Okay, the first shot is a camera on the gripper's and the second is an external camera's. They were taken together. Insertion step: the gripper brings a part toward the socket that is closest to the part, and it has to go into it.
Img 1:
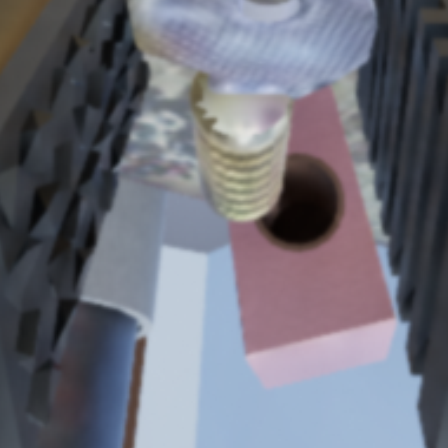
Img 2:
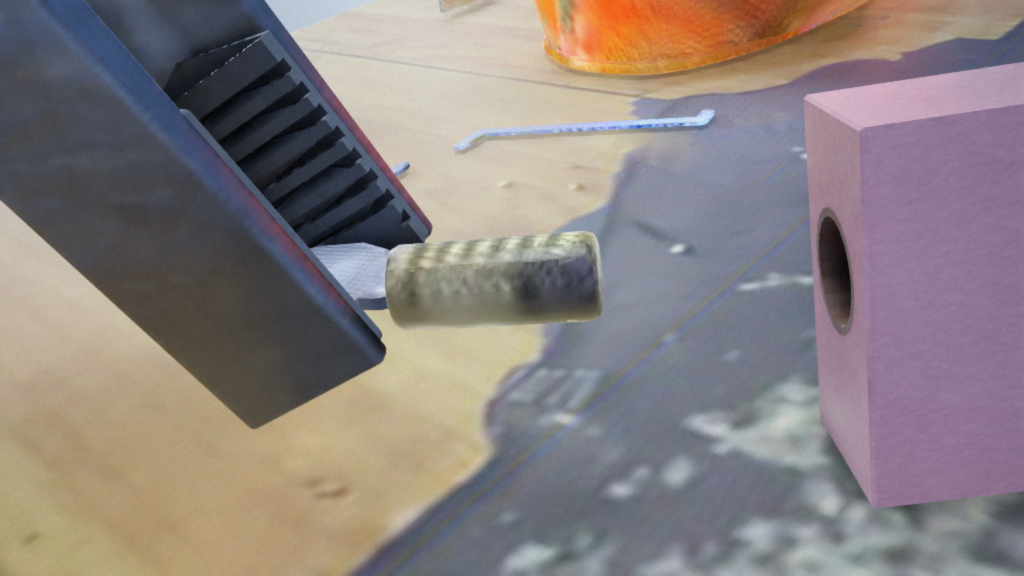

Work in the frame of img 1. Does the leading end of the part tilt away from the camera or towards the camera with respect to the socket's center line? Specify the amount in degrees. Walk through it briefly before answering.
If it were straight, the part would be seen about 22° from end-on
It's seen about 20° from end-on
Its rear end leans 22 - 20 = 2° towards the camera, so its leading end points away from the camera
Answer: 2 degrees away

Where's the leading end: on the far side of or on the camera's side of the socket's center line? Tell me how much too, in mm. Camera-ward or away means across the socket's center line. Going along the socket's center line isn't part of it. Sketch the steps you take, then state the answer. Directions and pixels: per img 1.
Img 1: leading end at (241, 181), socket at (297, 200)
Img 2: leading end at (600, 275), socket at (834, 271)
Let g be the gap along the axis, d the offset away from img 1's camera, and s the offset to the right in img 1
s ≈ -8.6 mm
In img 1 it looks 3.8 mm out along the axis: 0.33 g + 0.94 d + 0.09 s = 3.8
In img 2 it looks 30.0 mm out along the axis: 0.97 g + 0.08 d + 0.23 s = 30.0
Solving: g = 33.5 mm, d = -6.9 mm
Answer: 6.9 mm to the camera's side

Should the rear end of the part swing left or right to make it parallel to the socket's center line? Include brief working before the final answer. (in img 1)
Leading end at (241, 181)
30 mm back along its center line: (241, 85)
If it were straight, that would be at (210, 82)
The difference has a component of 30.3 px right
At about 8.85 px/mm, that's 30.3 / 8.85 = 3.4 mm
Its rear end leans asin(3.4 / 30) = 7° that way, so its leading end points left
Answer: Left

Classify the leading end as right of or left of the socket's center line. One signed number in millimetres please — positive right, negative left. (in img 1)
-8.6
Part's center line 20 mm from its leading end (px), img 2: (458, 284)
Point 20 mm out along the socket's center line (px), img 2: (695, 290)
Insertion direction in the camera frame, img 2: [0.99, -0.14, -0.08]
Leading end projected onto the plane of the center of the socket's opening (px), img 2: (849, 240)
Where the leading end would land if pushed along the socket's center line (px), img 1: (262, 248)
